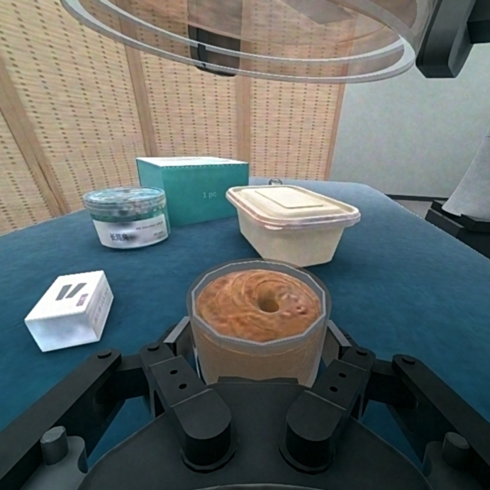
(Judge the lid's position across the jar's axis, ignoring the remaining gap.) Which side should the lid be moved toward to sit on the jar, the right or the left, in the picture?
right
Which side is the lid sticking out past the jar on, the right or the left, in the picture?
left
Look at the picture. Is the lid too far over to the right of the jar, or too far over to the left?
left
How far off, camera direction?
18 mm too close to the camera.
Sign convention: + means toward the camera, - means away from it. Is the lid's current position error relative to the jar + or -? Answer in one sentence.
The error is +.
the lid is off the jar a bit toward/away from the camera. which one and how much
toward, 18 mm
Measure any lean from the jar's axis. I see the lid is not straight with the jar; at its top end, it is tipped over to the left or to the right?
It is tipped to the right.
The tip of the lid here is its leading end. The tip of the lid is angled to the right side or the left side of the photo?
It is angled to the left side.
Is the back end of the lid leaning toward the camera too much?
Yes
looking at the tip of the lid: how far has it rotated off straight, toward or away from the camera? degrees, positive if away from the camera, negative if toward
+4°
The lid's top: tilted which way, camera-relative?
Toward the camera.
